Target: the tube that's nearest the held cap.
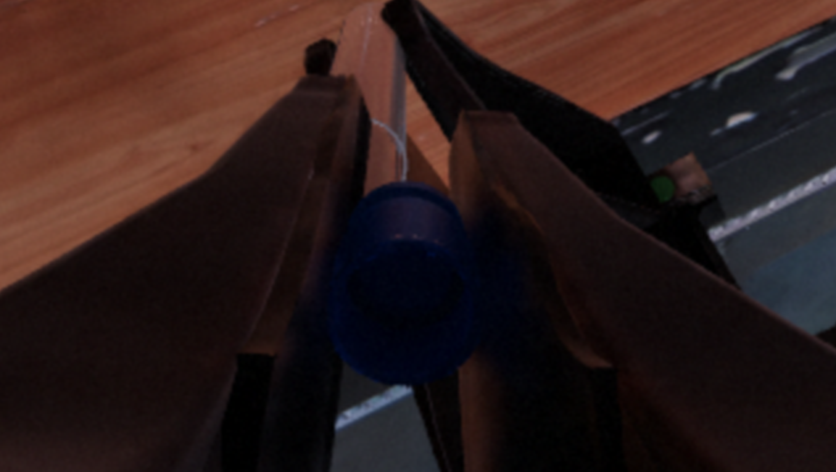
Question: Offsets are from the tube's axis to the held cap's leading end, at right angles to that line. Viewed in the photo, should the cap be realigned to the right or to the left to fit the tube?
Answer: Left
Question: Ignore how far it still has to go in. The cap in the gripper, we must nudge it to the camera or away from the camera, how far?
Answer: Away from the camera, 3 mm.
